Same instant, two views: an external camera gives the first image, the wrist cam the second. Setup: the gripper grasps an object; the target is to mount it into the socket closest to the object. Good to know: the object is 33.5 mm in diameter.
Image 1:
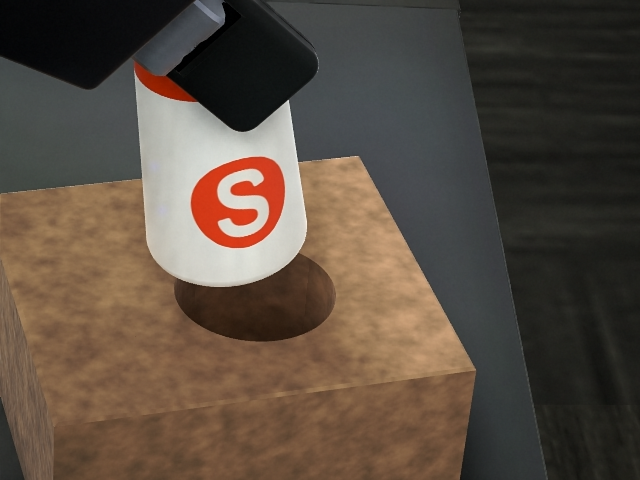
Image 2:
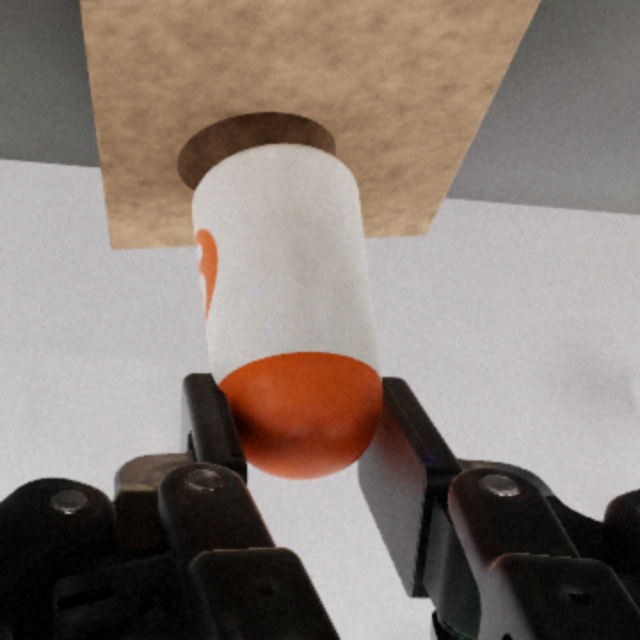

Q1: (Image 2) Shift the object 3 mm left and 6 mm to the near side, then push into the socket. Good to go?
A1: Not yet. That move goes the wrong way. Swing the object's tail end 8.7° to the far side, pivoting on its leading end. Shift the object 3 mm left and 6 mm to the far side. Then slide it straight in.
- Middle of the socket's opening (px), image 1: [255, 290]
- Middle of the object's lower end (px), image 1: [227, 240]
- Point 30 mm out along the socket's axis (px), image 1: [264, 174]
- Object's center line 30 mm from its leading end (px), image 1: [215, 125]
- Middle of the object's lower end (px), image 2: [272, 194]
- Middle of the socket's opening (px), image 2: [255, 160]
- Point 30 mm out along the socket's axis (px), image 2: [269, 283]
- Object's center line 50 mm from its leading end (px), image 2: [299, 412]
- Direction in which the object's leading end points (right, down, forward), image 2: [0.01, -0.81, 0.59]
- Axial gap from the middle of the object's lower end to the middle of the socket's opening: 13 mm
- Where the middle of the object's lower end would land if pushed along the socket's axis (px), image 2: [266, 143]
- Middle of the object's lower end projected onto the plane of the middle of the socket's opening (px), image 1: [224, 289]
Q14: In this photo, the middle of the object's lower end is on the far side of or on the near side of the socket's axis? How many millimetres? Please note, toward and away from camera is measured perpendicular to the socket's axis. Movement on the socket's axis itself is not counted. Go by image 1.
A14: 0 mm
